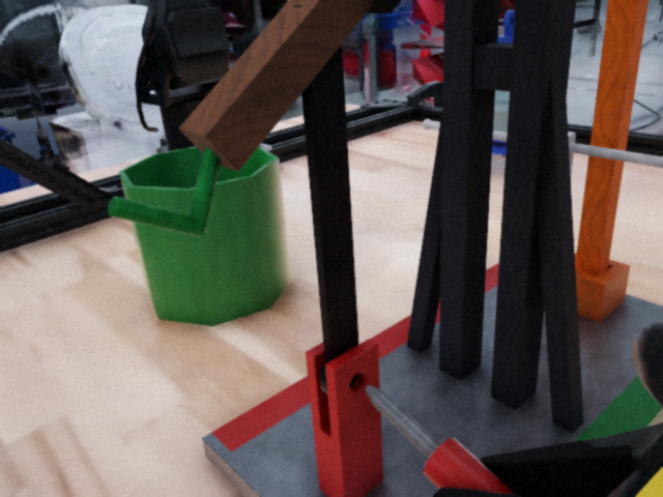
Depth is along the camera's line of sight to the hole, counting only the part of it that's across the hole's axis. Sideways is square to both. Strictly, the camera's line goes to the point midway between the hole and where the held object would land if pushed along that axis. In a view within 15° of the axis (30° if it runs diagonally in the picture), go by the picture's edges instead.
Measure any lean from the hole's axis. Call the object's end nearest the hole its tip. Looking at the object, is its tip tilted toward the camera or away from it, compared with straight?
toward
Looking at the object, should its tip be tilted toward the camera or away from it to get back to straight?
away
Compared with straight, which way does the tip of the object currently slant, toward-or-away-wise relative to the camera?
Toward the camera
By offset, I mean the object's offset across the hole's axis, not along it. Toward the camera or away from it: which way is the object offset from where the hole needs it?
Toward
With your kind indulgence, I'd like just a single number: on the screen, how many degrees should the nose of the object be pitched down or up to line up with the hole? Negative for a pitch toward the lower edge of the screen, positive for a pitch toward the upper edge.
-10°
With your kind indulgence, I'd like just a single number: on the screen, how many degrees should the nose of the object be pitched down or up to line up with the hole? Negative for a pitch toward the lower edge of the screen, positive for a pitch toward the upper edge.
-10°
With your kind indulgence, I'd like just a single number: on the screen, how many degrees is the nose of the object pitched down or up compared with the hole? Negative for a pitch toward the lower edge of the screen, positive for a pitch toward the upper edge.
+10°
